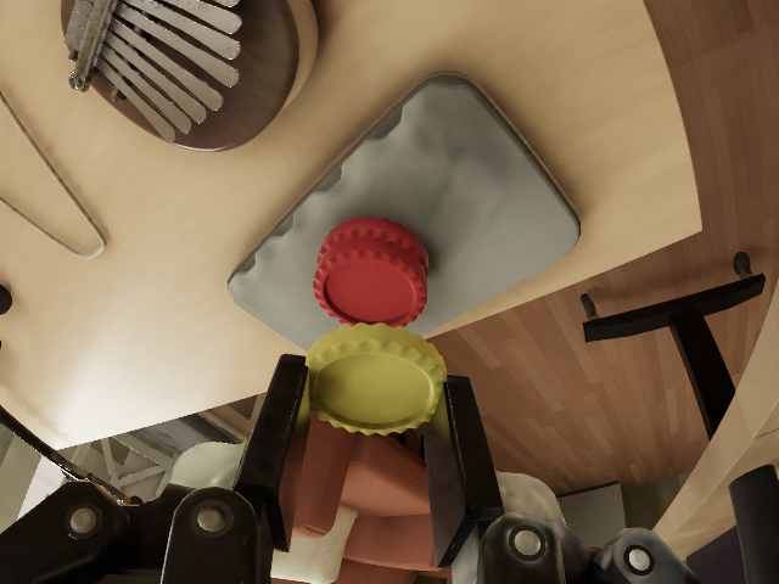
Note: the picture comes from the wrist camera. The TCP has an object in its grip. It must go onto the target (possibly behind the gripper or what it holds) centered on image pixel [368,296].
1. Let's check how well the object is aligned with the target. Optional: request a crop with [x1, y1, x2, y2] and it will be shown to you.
[240, 170, 560, 490]
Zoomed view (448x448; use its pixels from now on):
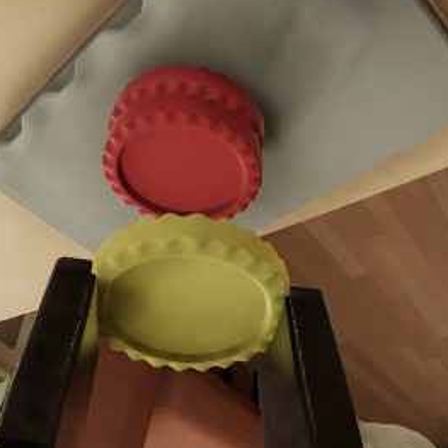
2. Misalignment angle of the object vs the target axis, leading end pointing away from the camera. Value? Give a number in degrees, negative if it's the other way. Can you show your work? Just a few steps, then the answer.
Leading end at (188, 286)
10 mm back along its center line: (185, 336)
If it were straight, that would be at (180, 341)
The difference has a component of 4.9 px closer to the camera
At about 3.01 px/mm, that's 4.9 / 3.01 = 1.6 mm
Its rear end leans asin(1.6 / 10) = 9° that way, so its leading end points farther from the camera
=> 9
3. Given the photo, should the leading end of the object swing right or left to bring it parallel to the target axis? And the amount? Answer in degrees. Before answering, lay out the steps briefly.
Leading end at (188, 286)
10 mm back along its center line: (185, 336)
If it were straight, that would be at (180, 341)
The difference has a component of 4.1 px right
At about 6.73 px/mm, that's 4.1 / 6.73 = 0.6 mm
Its rear end leans asin(0.6 / 10) = 3° that way, so its leading end points left
=> 3° right
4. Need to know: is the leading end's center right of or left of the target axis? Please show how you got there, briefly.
Leading end at (188, 286), target at (180, 176)
Gap along the axis ≈ 27.5 mm
Pushed straight on, it lands at (206, 165)
Its miss has a component of 23.7 px right
Scale that way ≈ 5.16 px/mm
Offset = 23.7 / 5.16 = 4.6 mm
=> Right
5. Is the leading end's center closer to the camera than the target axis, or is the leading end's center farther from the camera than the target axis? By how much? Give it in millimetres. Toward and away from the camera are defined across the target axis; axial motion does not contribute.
4.2 mm closer
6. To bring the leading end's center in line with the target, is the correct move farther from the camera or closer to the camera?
Farther
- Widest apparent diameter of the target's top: 161 px
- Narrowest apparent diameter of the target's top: 111 px
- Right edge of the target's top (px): (261, 190)
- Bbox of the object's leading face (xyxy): [89, 211, 288, 344]
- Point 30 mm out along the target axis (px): (156, 308)
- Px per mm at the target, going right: 5.1
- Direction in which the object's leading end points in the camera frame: [0.02, -0.60, 0.80]
